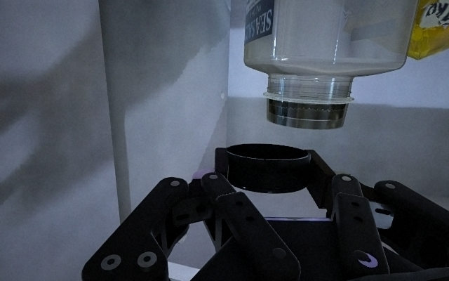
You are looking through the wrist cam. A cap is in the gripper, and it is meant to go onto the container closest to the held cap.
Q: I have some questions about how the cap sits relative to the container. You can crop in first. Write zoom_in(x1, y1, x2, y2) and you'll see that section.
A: zoom_in(140, 10, 400, 270)
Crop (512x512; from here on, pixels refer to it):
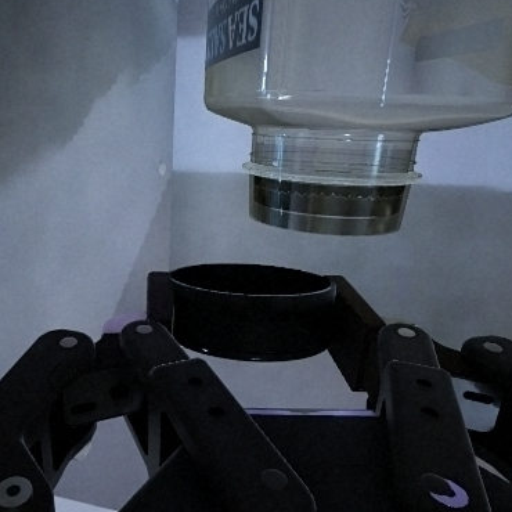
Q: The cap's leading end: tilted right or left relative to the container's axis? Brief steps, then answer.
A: Leading end at (248, 276)
10 mm back along its center line: (247, 306)
If it were straight, that would be at (246, 305)
The difference has a component of 1.1 px right
At about 3.03 px/mm, that's 1.1 / 3.03 = 0.4 mm
Its rear end leans asin(0.4 / 10) = 2° that way, so its leading end points left
Final answer: Left
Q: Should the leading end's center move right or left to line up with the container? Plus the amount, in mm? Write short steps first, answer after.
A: Leading end at (248, 276), container at (321, 219)
Gap along the axis ≈ 18.0 mm
Pushed straight on, it lands at (253, 223)
Its miss has a component of 67.7 px left
Scale that way ≈ 3.13 px/mm
Offset = 67.7 / 3.13 = 21.6 mm
Final answer: Right, 21.6 mm
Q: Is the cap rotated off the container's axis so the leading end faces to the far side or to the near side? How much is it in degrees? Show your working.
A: Leading end at (248, 276)
10 mm back along its center line: (247, 306)
If it were straight, that would be at (246, 305)
The difference has a component of 1.3 px to the near side
At about 1.1 px/mm, that's 1.3 / 1.1 = 1.2 mm
Its rear end leans asin(1.2 / 10) = 7° that way, so its leading end points to the far side
Final answer: Far side, 7 degrees
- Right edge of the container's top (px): (399, 225)
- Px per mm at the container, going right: 3.1
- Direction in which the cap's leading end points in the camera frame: [0.02, -0.99, -0.16]
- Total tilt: 7 degrees
